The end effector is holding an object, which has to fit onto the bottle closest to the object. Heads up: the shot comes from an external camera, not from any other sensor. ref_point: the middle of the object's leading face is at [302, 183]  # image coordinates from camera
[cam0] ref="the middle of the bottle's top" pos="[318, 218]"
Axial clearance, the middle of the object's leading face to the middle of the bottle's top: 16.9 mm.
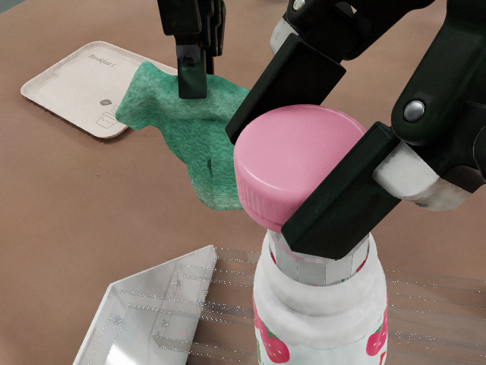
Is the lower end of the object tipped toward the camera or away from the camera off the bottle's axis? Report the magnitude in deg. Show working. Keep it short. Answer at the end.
Lower end at [302, 183]
10 mm back along its center line: [302, 160]
If it were straight, that would be at [301, 160]
The difference has a component of 0.6 px away from the camera
At about 2.49 px/mm, that's 0.6 / 2.49 = 0.2 mm
Its tail end leans asin(0.2 / 10) = 1° that way, so its lower end points toward the camera
So: Toward, 1°
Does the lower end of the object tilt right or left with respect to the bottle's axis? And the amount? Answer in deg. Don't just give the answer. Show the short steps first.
Lower end at [302, 183]
10 mm back along its center line: [302, 160]
If it were straight, that would be at [301, 160]
The difference has a component of 1.2 px right
At about 3.47 px/mm, that's 1.2 / 3.47 = 0.3 mm
Its tail end leans asin(0.3 / 10) = 2° that way, so its lower end points left
So: Left, 2°
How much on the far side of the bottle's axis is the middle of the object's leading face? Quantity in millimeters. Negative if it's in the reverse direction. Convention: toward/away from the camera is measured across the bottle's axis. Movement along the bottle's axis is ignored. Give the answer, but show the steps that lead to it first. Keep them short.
Lower end at [302, 183], bottle at [318, 218]
Gap along the axis ≈ 16.9 mm
Pushed straight on, it lands at [304, 216]
Its miss has a component of 2.4 px away from the camera
Scale that way ≈ 2.41 px/mm
Offset = 2.4 / 2.41 = 1.0 mm
So: 1.0
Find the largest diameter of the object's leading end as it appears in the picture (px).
132 px
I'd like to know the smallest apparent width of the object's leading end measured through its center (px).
97 px
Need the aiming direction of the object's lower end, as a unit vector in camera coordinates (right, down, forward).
[0.09, 0.68, 0.73]
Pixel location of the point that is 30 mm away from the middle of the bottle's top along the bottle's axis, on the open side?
[317, 155]
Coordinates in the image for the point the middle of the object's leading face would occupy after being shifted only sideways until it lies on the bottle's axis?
[317, 185]
